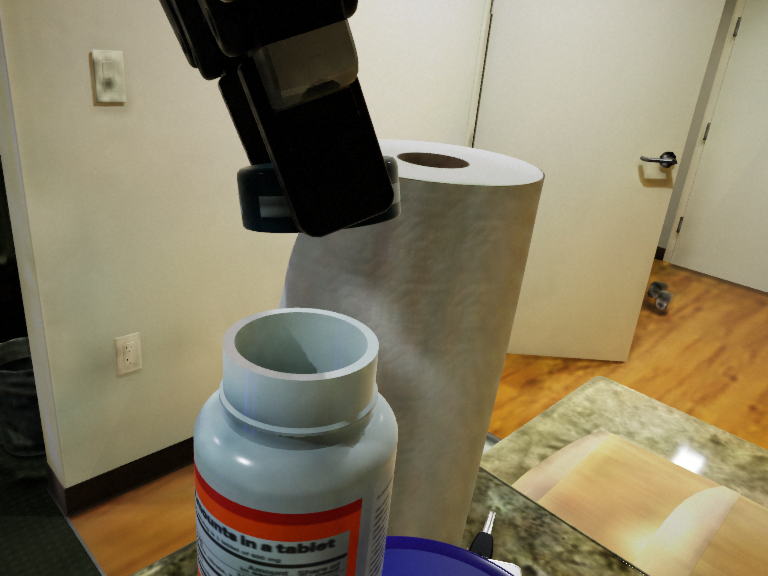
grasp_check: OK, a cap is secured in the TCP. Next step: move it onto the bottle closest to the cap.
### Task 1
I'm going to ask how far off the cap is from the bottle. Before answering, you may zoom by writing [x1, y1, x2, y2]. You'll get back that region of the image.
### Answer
[170, 80, 470, 380]
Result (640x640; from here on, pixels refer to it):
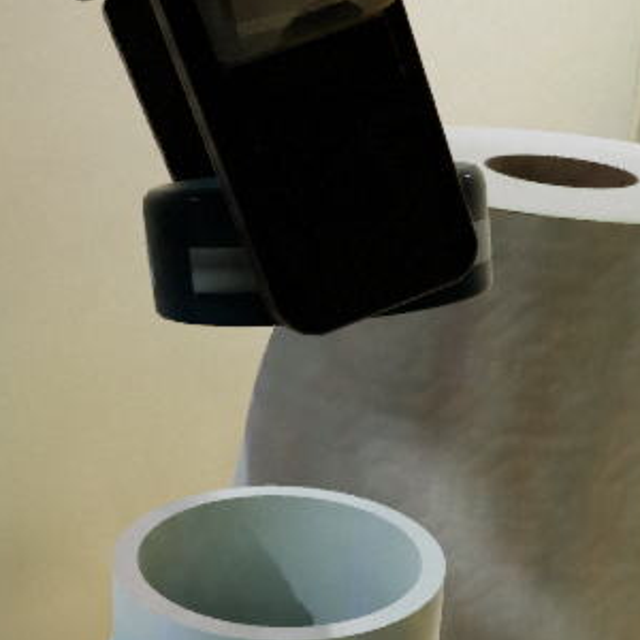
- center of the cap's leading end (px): (326, 297)

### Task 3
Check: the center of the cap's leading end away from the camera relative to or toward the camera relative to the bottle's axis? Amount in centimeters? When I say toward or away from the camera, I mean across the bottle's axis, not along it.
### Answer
away, 1.8 cm

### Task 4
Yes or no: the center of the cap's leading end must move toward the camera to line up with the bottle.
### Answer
yes

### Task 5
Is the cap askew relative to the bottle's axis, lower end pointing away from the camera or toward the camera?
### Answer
toward

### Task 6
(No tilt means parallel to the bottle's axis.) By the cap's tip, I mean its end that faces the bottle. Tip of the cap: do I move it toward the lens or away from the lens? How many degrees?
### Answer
Away from the lens, 8.4°
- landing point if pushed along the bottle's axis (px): (315, 487)

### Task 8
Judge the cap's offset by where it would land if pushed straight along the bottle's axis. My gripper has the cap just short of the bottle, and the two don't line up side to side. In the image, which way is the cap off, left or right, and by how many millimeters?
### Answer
Right, 3 mm
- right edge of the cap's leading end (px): (491, 283)
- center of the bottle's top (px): (282, 554)
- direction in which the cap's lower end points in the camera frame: [0.07, 0.96, 0.26]
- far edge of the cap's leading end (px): (328, 275)

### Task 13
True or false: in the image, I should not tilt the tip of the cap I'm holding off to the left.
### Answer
False
